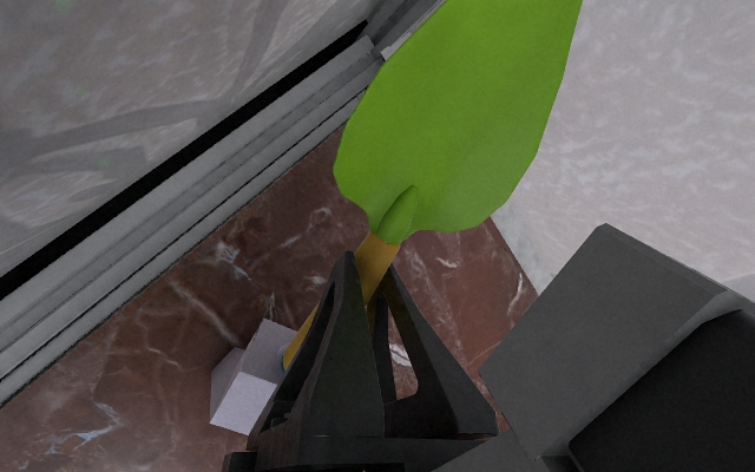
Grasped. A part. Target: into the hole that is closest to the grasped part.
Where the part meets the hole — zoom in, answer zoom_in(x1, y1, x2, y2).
zoom_in(190, 210, 440, 460)
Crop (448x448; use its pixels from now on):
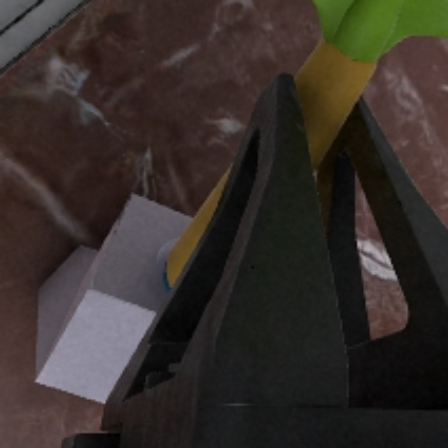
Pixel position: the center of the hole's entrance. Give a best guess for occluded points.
(195, 270)
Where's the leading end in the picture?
(202, 279)
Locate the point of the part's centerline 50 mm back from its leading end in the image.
(263, 185)
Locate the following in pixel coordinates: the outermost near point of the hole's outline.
(175, 299)
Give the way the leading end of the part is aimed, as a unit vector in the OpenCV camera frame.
[-0.46, 0.74, 0.49]
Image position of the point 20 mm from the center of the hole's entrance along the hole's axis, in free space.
(220, 233)
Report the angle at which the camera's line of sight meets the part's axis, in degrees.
35 degrees
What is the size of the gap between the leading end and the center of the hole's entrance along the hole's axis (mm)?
7 mm
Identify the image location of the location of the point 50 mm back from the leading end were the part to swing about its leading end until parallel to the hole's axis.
(274, 175)
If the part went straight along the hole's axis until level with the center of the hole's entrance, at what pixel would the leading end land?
(193, 292)
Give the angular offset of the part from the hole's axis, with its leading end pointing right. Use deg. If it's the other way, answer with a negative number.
1
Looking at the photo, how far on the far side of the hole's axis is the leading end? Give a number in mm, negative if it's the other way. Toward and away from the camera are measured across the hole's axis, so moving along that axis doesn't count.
-8
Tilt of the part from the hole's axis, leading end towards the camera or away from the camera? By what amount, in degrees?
Away, 7 degrees
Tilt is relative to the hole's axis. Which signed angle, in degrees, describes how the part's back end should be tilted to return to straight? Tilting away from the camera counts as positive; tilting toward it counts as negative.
+7°
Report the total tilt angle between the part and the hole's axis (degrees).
7 degrees
